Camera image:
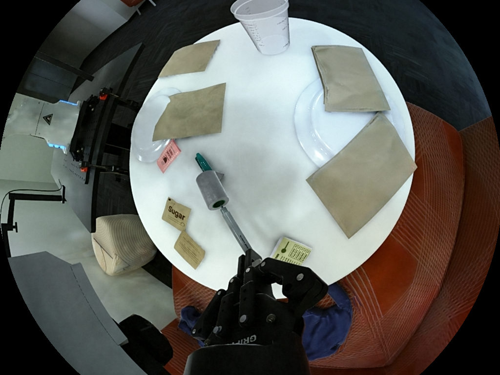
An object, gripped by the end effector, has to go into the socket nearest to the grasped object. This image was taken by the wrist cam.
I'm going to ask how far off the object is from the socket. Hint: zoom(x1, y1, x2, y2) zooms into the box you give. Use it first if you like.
zoom(180, 160, 280, 260)
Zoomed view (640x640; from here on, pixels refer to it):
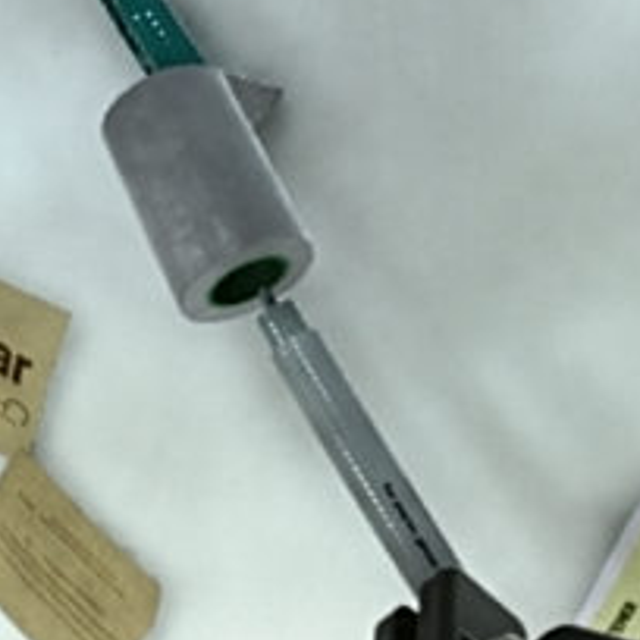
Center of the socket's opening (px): (248, 282)
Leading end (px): (261, 287)
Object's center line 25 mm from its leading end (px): (318, 385)
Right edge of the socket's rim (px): (284, 264)
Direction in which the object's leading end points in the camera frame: [-0.52, -0.74, 0.42]
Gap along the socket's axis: 0.9 mm
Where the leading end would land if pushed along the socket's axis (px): (259, 284)
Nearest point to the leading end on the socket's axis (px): (250, 285)
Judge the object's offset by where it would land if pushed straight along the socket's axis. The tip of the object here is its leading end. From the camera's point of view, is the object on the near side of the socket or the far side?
The far side.
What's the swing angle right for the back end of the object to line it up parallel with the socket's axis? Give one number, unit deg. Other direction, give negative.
-3
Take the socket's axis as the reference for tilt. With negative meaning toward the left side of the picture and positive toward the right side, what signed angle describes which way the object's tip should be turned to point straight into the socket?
+3°
